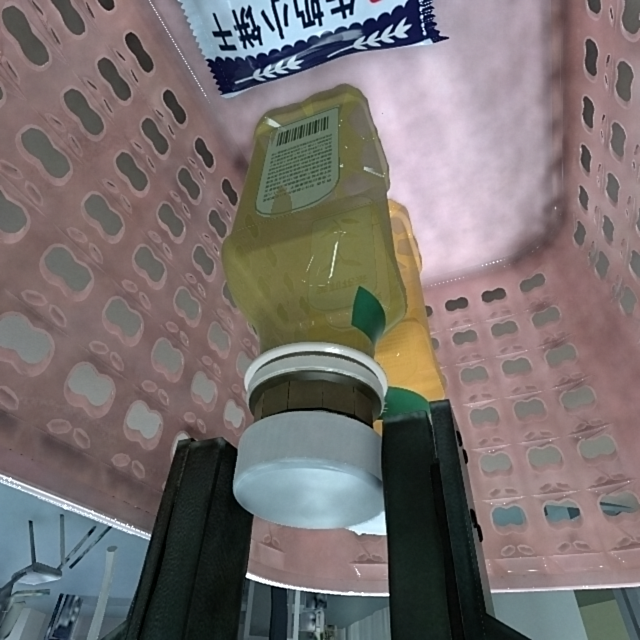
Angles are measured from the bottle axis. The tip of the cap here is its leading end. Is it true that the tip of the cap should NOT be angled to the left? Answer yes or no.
no
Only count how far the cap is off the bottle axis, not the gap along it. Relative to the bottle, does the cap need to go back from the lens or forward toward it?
Back from the lens, 2 mm.
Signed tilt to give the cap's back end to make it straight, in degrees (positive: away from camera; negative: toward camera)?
+5°
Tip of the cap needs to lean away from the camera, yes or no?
No
